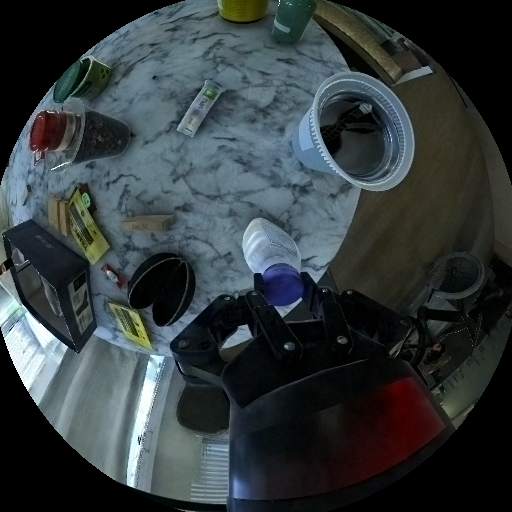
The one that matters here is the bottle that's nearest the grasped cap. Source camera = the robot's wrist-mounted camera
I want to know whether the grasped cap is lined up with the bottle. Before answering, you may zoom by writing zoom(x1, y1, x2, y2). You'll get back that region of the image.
zoom(220, 230, 320, 330)
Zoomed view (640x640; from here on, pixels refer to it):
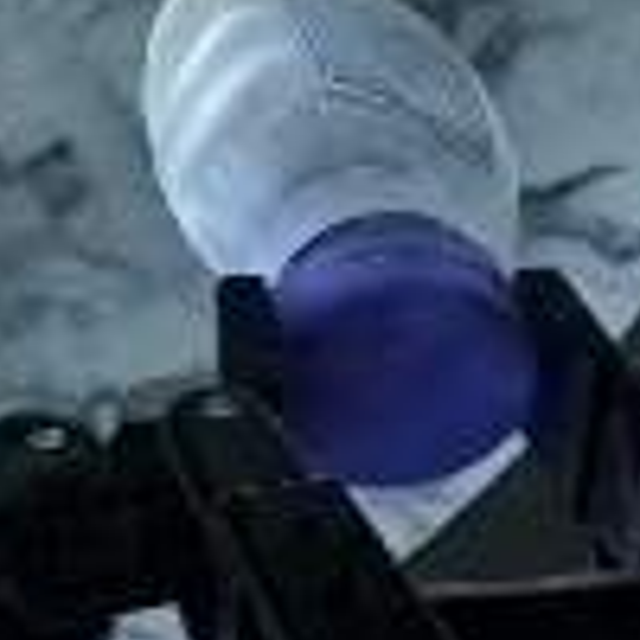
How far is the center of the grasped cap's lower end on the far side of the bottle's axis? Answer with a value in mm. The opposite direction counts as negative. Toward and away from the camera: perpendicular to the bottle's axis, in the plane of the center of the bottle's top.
0.0
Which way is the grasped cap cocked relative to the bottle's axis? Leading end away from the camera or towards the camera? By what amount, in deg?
8 degrees towards
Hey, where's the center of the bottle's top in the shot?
[383, 314]
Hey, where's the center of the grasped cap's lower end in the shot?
[388, 330]
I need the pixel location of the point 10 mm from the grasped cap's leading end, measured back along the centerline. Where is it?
[398, 378]
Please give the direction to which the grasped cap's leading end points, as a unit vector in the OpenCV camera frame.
[-0.04, -0.56, 0.83]
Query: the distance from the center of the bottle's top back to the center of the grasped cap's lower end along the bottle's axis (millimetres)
4.4
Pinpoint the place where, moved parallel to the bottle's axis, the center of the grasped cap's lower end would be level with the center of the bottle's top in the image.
[383, 314]
